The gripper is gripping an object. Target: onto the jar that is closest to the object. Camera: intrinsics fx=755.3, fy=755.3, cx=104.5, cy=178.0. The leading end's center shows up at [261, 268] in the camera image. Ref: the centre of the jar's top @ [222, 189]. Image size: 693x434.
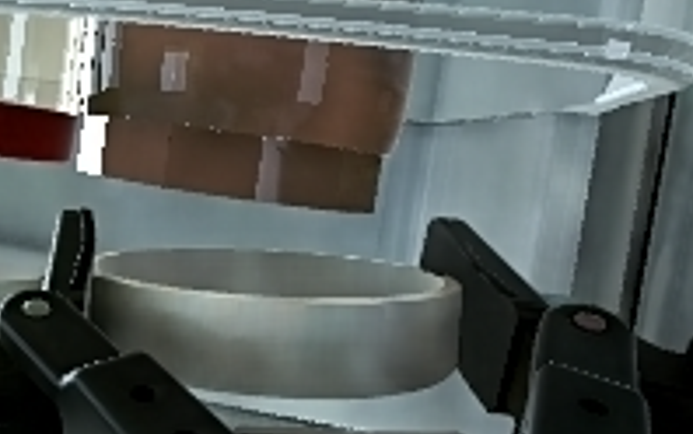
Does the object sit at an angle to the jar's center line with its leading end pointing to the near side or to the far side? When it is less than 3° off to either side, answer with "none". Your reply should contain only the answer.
none
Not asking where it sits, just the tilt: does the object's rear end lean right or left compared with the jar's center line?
right
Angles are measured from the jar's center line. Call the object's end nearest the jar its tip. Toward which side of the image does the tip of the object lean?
Left
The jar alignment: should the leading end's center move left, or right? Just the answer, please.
left
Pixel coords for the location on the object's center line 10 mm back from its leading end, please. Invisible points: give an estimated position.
[259, 316]
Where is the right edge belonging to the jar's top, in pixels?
[372, 211]
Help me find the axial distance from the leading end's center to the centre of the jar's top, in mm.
14
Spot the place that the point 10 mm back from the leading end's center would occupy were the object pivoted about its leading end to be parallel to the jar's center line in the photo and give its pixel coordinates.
[254, 316]
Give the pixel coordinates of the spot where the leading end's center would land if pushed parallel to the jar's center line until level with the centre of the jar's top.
[271, 200]
